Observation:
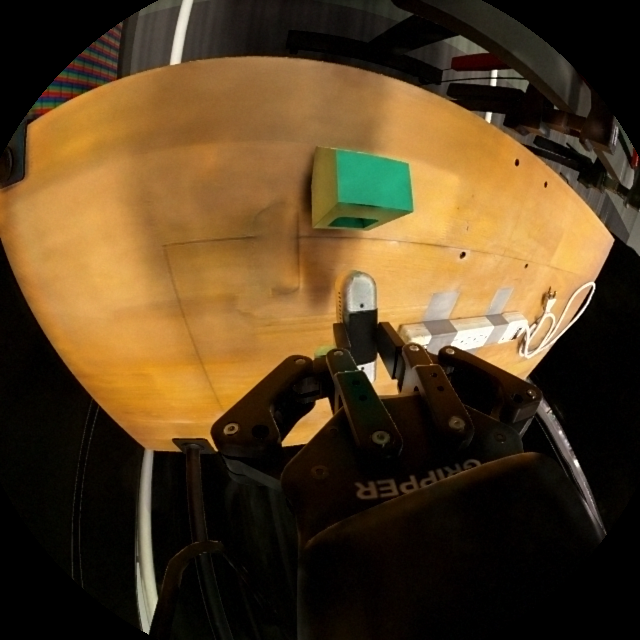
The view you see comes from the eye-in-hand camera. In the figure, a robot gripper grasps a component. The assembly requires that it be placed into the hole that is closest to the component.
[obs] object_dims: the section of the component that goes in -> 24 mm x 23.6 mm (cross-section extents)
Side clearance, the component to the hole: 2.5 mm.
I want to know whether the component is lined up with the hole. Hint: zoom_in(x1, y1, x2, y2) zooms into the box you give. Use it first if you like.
zoom_in(310, 210, 560, 460)
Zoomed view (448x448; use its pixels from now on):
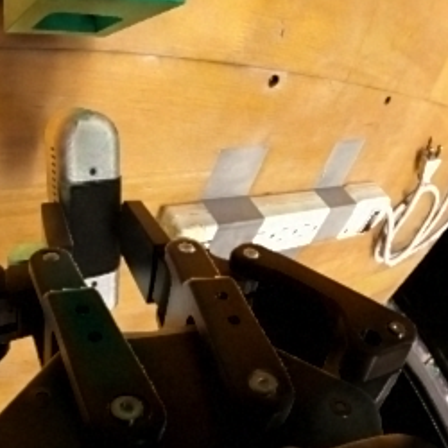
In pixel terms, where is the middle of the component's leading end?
(79, 108)
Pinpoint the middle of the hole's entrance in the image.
(76, 23)
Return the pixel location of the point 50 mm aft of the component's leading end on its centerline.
(84, 235)
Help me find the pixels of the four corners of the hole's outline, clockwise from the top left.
(28, 29), (51, 11), (128, 17), (95, 33)
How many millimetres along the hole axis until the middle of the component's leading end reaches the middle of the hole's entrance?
32.4 mm
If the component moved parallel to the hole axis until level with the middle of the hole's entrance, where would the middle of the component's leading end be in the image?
(77, 23)
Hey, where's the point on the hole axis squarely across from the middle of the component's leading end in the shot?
(78, 108)
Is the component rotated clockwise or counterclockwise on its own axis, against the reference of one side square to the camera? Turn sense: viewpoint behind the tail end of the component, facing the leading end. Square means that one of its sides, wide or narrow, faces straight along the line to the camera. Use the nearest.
clockwise
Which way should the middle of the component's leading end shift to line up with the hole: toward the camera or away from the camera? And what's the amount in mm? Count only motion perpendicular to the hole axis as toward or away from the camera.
Unclear from this view: probably between 5.0 mm toward and 8.0 mm away. A closer look or another angle would help.
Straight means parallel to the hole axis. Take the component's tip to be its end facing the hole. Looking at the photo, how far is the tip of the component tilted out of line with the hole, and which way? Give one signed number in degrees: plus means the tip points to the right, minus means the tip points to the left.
-1.6°
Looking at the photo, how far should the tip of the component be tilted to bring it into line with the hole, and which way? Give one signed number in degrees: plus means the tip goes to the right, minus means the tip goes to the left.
1.6°
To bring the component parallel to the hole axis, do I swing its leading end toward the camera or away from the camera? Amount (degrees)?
away, 7.3°
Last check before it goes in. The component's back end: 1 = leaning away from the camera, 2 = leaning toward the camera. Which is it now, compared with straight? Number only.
1
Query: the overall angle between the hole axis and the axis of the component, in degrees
7.5°
